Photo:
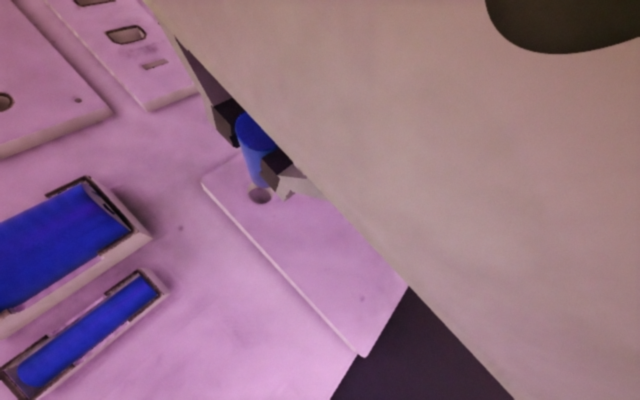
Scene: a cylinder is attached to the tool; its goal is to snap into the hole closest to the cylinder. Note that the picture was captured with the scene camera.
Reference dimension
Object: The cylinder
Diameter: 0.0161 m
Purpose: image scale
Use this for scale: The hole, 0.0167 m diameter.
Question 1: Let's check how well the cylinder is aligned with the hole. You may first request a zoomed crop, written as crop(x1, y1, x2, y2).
crop(200, 70, 330, 200)
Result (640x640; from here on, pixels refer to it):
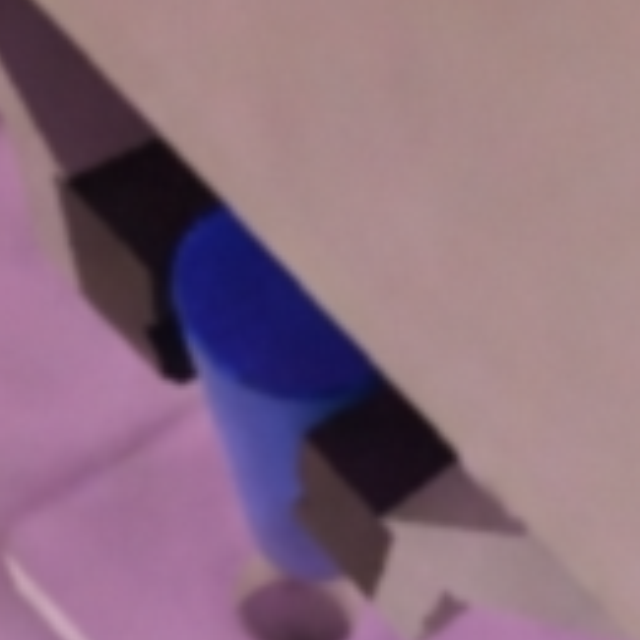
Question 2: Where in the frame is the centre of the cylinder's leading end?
(319, 513)
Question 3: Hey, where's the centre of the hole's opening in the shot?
(299, 599)
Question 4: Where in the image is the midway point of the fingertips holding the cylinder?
(307, 420)
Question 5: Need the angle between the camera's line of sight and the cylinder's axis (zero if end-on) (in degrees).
18
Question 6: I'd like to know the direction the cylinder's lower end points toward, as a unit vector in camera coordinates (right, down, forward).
[-0.21, 0.20, 0.96]
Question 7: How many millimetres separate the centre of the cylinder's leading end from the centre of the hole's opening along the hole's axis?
26.0 mm
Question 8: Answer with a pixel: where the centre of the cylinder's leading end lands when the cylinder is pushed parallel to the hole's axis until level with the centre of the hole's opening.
(301, 596)
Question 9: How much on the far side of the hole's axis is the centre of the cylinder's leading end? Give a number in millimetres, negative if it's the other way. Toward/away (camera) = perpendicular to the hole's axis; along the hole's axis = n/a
0.4
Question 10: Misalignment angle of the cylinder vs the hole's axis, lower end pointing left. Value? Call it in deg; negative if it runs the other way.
-6
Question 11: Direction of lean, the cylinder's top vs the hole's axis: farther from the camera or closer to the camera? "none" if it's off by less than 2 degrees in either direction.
Closer
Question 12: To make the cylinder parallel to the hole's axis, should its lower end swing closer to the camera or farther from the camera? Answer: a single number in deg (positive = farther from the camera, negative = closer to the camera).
-9
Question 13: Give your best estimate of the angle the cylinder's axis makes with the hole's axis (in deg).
10
